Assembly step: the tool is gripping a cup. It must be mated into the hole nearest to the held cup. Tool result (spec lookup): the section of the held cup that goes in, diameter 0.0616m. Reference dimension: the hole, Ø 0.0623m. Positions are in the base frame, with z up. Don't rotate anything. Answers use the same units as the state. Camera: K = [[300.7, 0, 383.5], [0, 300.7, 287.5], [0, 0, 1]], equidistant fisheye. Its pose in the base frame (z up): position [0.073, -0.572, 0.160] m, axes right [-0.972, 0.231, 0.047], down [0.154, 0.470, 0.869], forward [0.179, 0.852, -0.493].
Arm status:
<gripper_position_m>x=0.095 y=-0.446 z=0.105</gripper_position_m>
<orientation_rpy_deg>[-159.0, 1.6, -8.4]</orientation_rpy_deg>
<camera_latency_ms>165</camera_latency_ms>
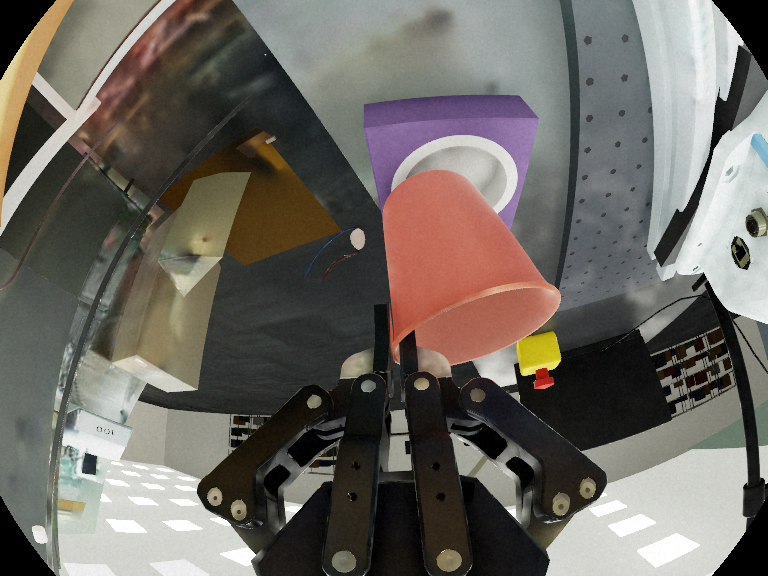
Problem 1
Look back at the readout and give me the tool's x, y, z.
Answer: x=0.095 y=-0.446 z=0.105
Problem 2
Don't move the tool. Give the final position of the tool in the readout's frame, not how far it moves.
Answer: x=0.095 y=-0.446 z=0.105
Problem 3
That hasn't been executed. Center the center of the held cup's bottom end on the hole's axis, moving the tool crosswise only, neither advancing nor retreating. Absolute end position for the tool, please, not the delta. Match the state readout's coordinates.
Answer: x=0.078 y=-0.452 z=0.105
